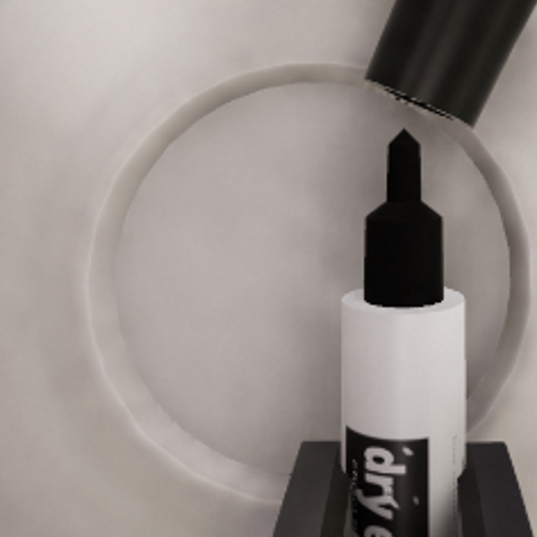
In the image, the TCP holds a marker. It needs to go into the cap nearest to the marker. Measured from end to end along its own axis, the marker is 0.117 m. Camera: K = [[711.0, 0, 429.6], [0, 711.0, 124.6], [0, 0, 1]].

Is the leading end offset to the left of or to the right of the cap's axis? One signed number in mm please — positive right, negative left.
-0.4
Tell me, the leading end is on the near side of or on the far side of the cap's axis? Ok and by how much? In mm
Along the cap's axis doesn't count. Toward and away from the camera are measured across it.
Hard to tell from this view: somewhere between 21.0 mm to the near side and 5.0 mm to the far side. I'd look again from closer, or from another side.
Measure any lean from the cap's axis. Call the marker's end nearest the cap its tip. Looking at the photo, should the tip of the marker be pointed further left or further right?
It should be pointed further right.
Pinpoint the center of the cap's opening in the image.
[418, 103]
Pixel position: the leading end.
[404, 127]
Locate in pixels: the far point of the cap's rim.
[417, 105]
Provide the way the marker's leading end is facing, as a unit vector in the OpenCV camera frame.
[0.00, -1.00, 0.00]
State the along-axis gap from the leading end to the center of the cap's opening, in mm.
3.8
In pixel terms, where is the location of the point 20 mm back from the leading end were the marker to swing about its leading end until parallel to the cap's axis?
[337, 276]
